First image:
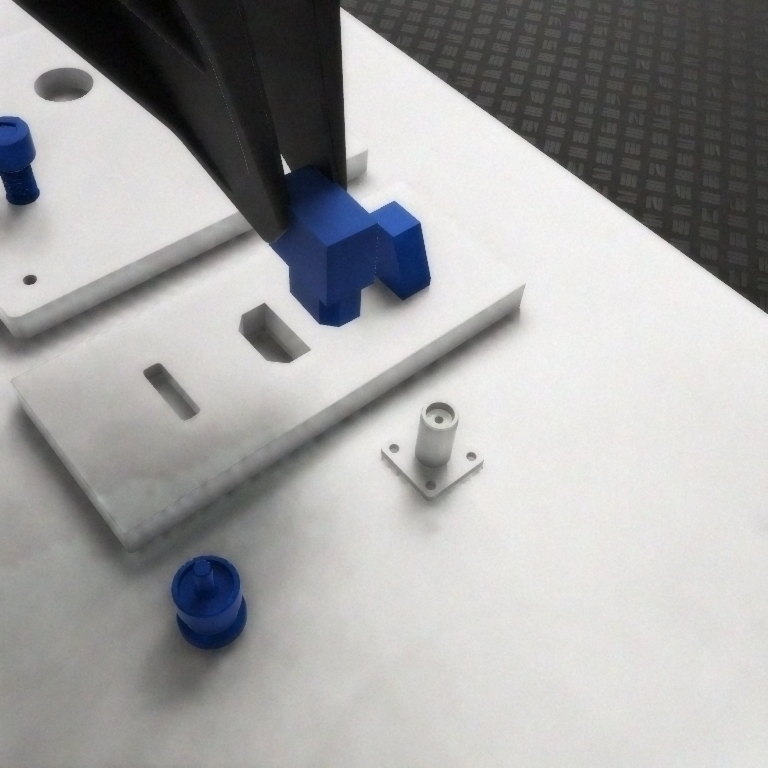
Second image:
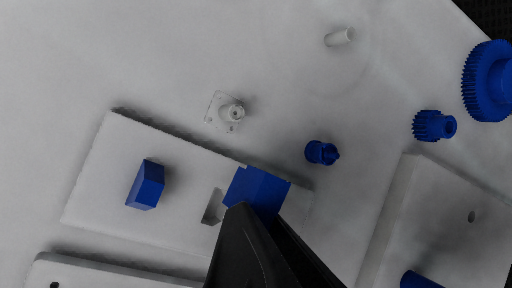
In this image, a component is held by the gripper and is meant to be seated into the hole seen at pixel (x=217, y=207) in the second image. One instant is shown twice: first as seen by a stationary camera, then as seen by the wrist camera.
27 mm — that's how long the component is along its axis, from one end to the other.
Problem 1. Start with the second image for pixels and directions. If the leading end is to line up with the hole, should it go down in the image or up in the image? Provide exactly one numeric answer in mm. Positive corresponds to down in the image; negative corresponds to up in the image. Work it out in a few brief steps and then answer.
Leading end at [238, 187], hole at [217, 207]
Gap along the axis ≈ 22.1 mm
Pushed straight in, it lands at [221, 177]
Its miss has a component of 29.1 px up in the image
Scale that way ≈ 1.99 px/mm
Offset = 29.1 / 1.99 = 14.6 mm
Answer: 14.6

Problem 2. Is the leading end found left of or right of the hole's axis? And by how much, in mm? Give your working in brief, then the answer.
Leading end at [238, 187], hole at [217, 207]
Gap along the axis ≈ 22.1 mm
Pushed straight in, it lands at [221, 177]
Its miss has a component of 4.4 px right
Scale that way ≈ 1.95 px/mm
Offset = 4.4 / 1.95 = 2.3 mm
Answer: right, 2.3 mm
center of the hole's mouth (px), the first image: [270, 335]
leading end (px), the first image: [320, 299]
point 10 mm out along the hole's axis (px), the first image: [268, 306]
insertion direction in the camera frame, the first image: [-0.06, 0.61, 0.79]
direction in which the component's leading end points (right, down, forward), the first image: [-0.06, 0.61, 0.79]
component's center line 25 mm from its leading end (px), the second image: [265, 203]
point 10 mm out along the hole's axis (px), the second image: [224, 213]
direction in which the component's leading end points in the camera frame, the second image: [-0.43, -0.11, 0.90]
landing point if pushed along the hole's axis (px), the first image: [320, 365]

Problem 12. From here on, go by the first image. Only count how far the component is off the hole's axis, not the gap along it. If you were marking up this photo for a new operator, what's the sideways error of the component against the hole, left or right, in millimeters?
Right, 11.5 mm

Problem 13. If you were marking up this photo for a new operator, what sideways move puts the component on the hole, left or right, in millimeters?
Left, 11.5 mm
